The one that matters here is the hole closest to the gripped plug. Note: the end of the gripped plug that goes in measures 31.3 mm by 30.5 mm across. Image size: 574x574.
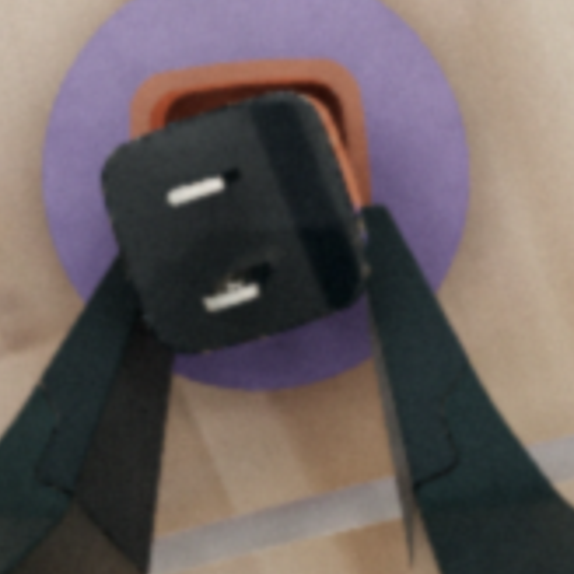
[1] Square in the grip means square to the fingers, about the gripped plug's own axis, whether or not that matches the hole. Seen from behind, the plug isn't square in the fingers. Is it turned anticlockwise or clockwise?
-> anticlockwise

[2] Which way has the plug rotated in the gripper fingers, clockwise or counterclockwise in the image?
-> Counterclockwise

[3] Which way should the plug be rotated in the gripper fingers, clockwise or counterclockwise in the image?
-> Clockwise

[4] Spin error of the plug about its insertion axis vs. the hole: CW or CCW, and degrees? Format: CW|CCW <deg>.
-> CCW 14

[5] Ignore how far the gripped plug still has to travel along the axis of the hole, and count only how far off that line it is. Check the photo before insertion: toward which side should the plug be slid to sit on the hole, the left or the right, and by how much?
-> The left, 2.9 mm

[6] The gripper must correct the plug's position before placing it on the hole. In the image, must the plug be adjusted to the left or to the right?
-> To the left

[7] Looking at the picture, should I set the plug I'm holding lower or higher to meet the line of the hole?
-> higher

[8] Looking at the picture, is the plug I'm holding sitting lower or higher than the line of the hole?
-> lower

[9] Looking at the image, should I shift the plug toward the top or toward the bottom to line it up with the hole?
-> Shift it toward the top of the image.
